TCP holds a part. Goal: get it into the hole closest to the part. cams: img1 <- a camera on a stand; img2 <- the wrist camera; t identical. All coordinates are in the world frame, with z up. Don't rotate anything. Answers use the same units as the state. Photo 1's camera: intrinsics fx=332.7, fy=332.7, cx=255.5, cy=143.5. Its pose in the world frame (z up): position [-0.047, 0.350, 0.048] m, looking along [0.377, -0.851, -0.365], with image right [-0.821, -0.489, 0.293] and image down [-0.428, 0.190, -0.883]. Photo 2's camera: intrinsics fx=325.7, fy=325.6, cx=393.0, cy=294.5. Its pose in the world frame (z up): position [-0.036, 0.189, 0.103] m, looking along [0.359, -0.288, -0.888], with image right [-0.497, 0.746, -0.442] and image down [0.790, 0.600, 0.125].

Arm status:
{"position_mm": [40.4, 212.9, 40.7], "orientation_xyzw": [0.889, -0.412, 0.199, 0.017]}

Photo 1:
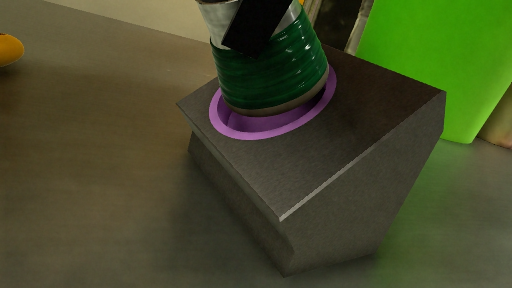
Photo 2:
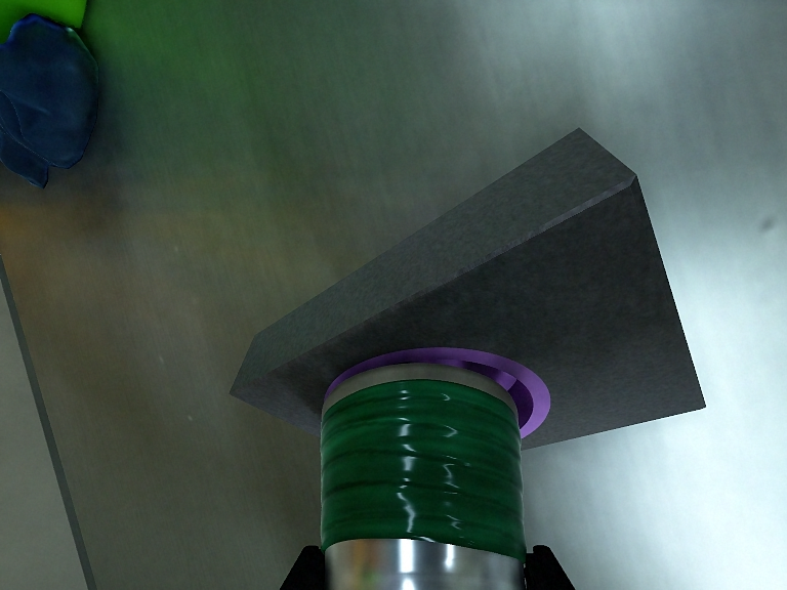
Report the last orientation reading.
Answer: [0.889, -0.412, 0.199, 0.017]
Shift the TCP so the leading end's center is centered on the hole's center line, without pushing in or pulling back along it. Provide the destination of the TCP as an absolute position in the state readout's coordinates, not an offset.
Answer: [40.4, 217.7, 36.9]
